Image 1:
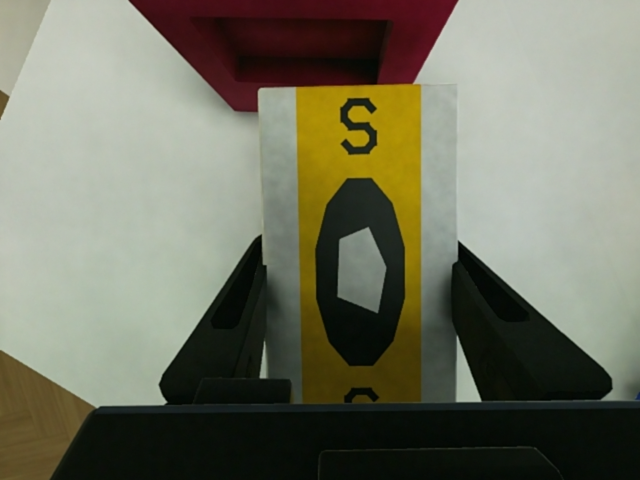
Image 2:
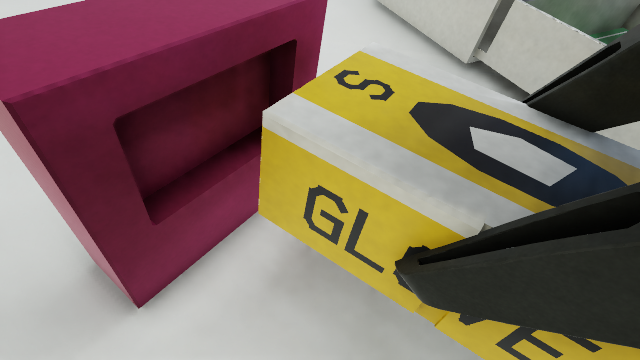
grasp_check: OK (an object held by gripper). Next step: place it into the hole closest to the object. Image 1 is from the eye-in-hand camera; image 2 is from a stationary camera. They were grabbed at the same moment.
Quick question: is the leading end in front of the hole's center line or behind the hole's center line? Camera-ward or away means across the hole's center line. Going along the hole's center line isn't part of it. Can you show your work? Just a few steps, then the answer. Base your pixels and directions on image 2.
Image 2: leading end at (317, 122), hole at (227, 129)
Image 1: leading end at (351, 110), hole at (298, 57)
Let g be the gap along the axis, d the offset away from image 2's camera, and s the offset downward in image 2
s ≈ -20.1 mm
In image 2 it looks 24.6 mm out along the axis: 0.81 g + 0.58 d + 0.06 s = 24.6
In image 1 it looks 22.9 mm across the axis (right is positive): 0.79 d - 0.62 s = 22.9
Solving: g = 22.4 mm, d = 13.2 mm
Final answer: behind
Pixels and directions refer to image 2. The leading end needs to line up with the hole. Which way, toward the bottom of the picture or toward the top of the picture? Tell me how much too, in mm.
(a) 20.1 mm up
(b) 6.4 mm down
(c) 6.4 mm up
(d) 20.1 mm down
d
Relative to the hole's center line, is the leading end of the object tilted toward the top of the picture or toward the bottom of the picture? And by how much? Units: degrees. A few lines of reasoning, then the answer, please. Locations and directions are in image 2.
Leading end at (317, 122)
50 mm back along its center line: (442, 186)
If it were straight, that would be at (437, 195)
The difference has a component of 10.7 px toward the top of the picture
At about 3.07 px/mm, that's 10.7 / 3.07 = 3.5 mm
Its tail end leans asin(3.5 / 50) = 4° that way, so its leading end points toward the bottom of the picture
Final answer: 4 degrees down
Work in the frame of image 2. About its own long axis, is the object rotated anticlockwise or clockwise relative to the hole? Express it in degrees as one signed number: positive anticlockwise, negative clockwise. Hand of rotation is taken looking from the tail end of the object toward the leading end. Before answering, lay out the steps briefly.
Across its leading end, its midline runs from (309, 165) to (327, 67)
Matched to the hole, that would run from (310, 163) to (325, 68)
So it's rolled about 3° clockwise
Final answer: -3
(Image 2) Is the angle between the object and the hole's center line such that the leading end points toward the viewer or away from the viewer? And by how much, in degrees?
2 degrees toward
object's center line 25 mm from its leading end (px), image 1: (352, 171)
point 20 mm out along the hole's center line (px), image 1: (295, 106)
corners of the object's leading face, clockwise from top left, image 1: (257, 86), (460, 81), (417, 126), (277, 129)
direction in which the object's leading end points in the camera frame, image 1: [-0.02, -1.00, -0.05]
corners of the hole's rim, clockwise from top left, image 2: (111, 120), (297, 37), (288, 134), (153, 227)
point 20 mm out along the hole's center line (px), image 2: (268, 157)
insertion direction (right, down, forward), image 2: [-0.78, -0.53, 0.32]
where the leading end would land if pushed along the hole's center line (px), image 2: (273, 95)
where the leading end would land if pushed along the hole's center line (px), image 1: (355, 53)
